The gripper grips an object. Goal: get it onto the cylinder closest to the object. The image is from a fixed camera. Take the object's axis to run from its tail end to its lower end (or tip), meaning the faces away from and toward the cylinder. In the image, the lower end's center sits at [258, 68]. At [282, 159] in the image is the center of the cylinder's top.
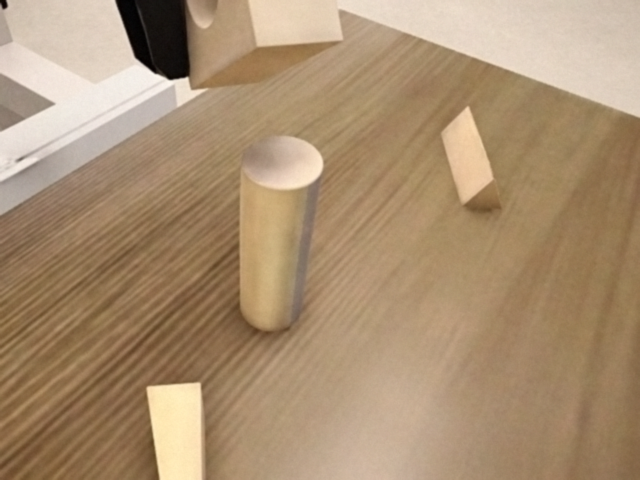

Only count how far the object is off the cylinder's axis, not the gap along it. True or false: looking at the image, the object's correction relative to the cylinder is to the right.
True
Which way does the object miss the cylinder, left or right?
left
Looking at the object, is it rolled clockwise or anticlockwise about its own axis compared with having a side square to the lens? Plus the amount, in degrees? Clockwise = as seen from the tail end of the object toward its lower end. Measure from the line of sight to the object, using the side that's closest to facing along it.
26° anticlockwise
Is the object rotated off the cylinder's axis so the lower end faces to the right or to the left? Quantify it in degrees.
14° right
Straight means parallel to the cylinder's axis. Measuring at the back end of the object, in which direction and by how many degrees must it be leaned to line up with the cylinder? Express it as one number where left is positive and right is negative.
-14°
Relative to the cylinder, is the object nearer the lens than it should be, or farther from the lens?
Farther
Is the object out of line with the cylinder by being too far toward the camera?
No
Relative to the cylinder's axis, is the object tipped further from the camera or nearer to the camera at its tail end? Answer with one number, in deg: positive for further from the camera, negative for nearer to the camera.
38
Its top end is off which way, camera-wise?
Away from the camera.
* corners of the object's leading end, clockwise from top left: [190, 90], [257, 47], [344, 41], [259, 82]
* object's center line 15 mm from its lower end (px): [249, 22]
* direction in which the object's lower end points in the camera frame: [0.18, 0.97, 0.17]
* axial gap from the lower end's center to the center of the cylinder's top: 26 mm
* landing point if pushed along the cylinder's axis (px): [257, 132]
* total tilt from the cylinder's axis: 40°
